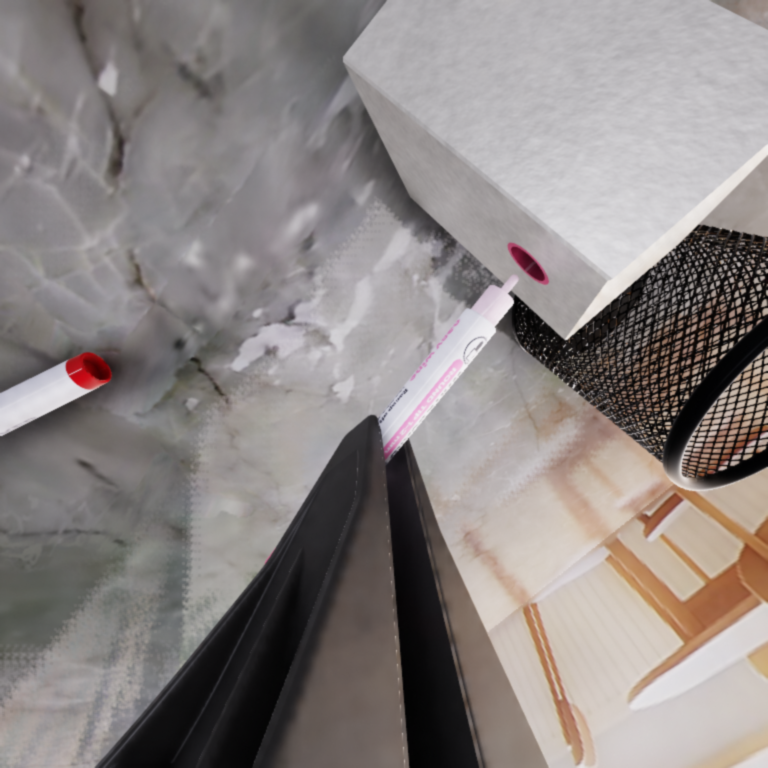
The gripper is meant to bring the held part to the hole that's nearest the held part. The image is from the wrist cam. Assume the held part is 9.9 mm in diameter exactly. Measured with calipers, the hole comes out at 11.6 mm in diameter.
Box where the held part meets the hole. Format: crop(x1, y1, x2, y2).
crop(390, 180, 580, 370)
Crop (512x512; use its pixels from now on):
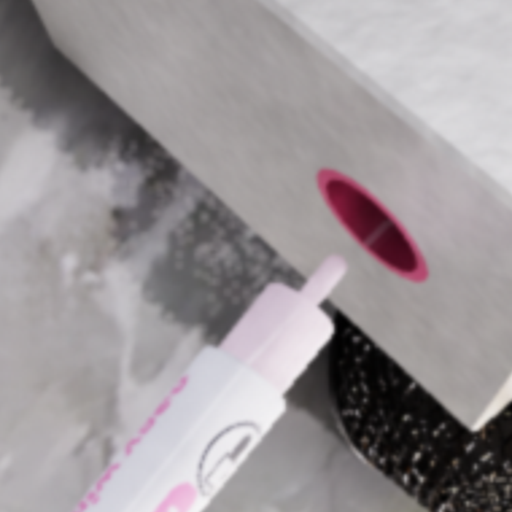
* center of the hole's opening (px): (370, 226)
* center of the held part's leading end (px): (342, 257)
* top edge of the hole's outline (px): (327, 181)
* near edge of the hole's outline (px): (385, 212)
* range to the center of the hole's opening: 10.1 cm
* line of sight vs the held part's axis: 71°
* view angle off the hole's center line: 75°
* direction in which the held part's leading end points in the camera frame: [0.62, -0.78, -0.10]
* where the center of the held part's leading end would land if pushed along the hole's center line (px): (368, 233)
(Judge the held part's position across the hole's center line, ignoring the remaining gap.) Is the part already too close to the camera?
No
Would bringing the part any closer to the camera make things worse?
No
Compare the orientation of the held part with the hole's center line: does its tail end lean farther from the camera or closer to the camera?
closer
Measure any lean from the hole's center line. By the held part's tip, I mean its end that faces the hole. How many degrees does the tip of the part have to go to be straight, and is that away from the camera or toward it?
6°, toward the camera
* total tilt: 10°
